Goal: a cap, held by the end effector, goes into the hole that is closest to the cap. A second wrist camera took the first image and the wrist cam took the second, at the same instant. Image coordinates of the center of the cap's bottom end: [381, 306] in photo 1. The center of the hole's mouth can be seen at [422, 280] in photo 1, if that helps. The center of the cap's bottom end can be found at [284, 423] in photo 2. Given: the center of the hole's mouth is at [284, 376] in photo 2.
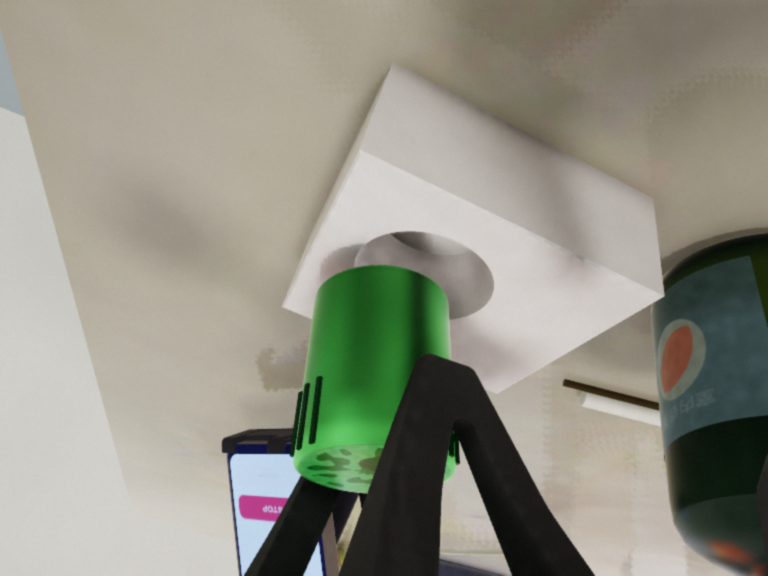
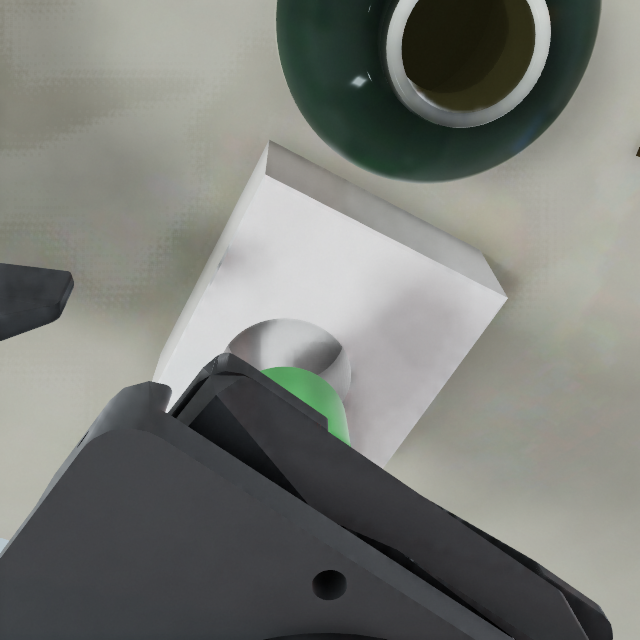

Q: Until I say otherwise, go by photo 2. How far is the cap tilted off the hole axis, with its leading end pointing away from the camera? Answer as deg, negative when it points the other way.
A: 10
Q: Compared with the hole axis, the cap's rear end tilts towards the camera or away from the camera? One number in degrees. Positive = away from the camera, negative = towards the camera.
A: -10
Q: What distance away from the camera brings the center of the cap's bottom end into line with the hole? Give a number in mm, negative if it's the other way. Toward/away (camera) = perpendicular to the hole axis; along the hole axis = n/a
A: -9.6
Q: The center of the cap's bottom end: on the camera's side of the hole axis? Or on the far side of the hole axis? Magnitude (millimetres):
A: Far side, 9.6 mm
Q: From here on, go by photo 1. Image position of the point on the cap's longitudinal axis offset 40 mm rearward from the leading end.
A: [375, 449]
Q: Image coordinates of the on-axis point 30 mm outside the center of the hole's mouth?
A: [401, 373]
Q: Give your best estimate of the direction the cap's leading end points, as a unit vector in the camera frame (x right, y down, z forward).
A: [0.03, -0.80, 0.60]
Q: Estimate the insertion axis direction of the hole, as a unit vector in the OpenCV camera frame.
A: [0.21, -0.79, 0.58]
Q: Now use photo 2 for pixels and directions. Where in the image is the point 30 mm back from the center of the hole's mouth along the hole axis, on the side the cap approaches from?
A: [283, 438]
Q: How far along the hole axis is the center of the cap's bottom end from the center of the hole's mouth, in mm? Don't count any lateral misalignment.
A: 10.7 mm
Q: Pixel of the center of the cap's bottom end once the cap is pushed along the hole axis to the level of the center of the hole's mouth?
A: [284, 402]
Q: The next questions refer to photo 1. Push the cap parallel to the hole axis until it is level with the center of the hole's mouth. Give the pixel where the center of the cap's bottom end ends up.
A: [389, 275]
